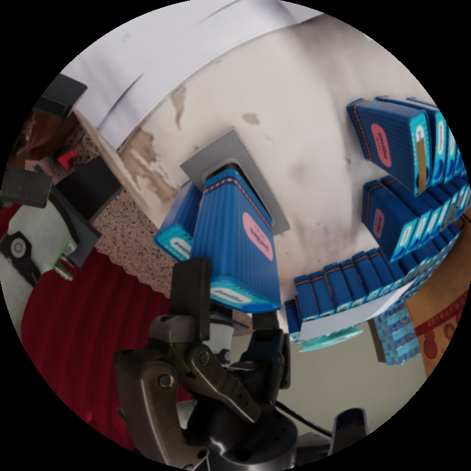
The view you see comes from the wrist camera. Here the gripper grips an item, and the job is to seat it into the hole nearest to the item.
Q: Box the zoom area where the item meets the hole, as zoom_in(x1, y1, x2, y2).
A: zoom_in(170, 130, 380, 340)
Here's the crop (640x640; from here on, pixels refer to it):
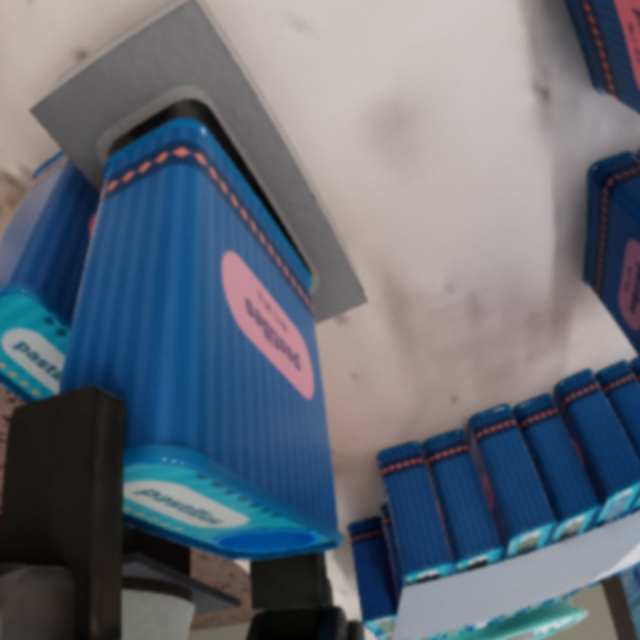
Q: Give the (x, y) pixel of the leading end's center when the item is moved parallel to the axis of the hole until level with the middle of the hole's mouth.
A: [217, 217]
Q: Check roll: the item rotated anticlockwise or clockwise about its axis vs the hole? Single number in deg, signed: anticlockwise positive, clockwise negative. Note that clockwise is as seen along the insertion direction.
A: +0.5
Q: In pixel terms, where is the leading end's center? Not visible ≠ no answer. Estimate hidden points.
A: [218, 229]
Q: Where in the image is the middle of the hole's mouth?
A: [218, 221]
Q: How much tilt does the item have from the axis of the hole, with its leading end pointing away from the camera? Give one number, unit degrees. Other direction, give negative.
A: -9.8
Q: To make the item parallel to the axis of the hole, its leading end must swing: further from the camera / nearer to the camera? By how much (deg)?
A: further, 9.8°
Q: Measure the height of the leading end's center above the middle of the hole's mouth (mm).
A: 7 mm
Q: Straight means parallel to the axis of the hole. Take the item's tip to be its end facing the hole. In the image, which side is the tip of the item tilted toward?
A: Right
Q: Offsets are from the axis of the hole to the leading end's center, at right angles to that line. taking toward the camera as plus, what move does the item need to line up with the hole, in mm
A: -2 mm
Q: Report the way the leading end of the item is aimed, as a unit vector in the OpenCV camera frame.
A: [0.02, -0.80, 0.60]
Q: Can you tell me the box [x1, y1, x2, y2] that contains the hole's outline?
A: [107, 100, 310, 315]
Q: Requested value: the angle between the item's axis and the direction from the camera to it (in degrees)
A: 42.4°
